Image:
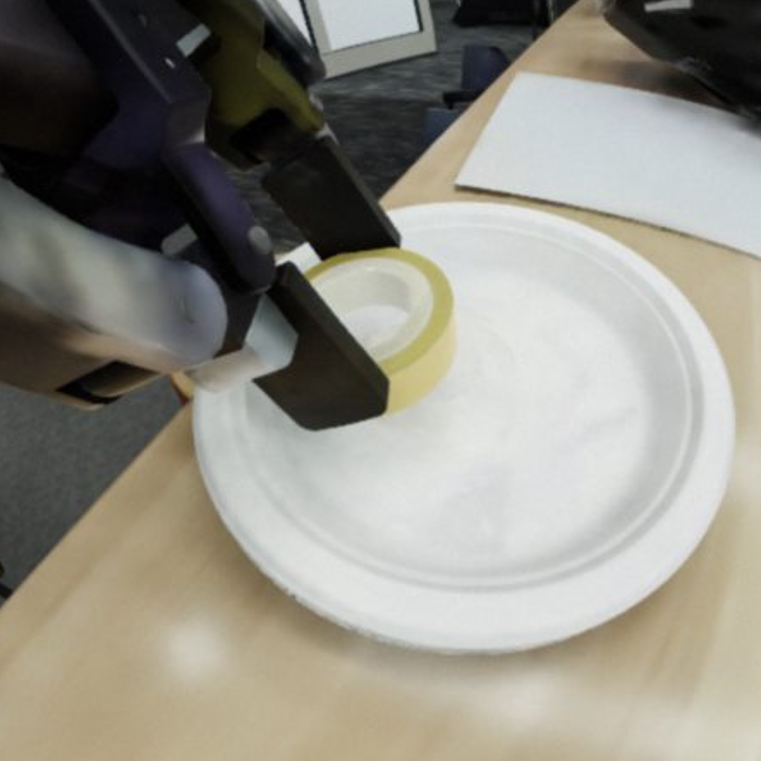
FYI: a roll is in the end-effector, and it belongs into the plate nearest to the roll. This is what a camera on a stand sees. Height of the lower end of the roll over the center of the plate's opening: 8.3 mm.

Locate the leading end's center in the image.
(368, 343)
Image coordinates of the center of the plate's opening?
(469, 347)
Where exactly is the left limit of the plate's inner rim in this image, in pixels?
(235, 359)
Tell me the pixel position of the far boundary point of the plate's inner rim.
(446, 217)
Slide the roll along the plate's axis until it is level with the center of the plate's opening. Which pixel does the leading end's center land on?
(372, 366)
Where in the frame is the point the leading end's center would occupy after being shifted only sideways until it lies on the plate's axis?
(470, 323)
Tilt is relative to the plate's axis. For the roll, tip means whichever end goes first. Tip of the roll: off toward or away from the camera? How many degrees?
Away, 3°
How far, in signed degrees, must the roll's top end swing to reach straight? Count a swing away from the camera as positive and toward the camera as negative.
+3°
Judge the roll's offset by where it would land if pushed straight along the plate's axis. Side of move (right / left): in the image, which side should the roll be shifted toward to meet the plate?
Right
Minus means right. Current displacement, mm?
26.4 mm
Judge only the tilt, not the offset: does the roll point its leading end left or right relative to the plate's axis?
Right
